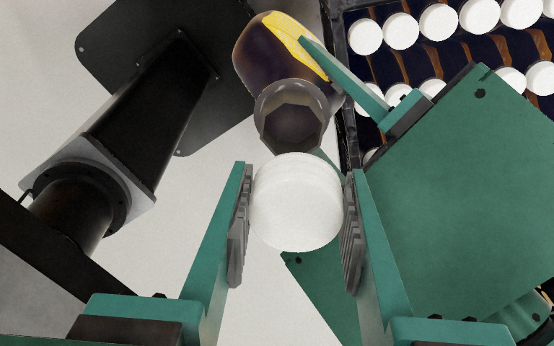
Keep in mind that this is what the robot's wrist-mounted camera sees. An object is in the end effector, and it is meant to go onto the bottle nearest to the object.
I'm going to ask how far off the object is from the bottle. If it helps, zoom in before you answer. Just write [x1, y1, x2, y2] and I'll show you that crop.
[220, 40, 400, 220]
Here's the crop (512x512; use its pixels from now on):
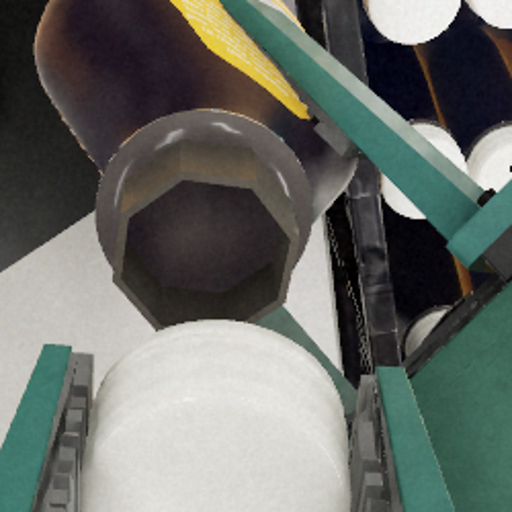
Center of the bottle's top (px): (203, 260)
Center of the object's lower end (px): (217, 427)
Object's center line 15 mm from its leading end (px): (214, 491)
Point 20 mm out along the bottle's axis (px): (206, 319)
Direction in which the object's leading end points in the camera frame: [0.07, -0.54, 0.84]
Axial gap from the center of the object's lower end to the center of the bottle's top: 31.1 mm
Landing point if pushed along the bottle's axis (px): (211, 323)

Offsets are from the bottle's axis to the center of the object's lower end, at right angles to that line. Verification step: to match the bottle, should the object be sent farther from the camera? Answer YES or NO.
NO

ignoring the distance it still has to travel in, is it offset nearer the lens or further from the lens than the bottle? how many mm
further from the lens, 12.0 mm

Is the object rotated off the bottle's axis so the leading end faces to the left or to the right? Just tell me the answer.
Right

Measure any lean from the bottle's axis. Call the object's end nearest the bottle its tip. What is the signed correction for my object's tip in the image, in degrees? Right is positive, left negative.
-3.7°
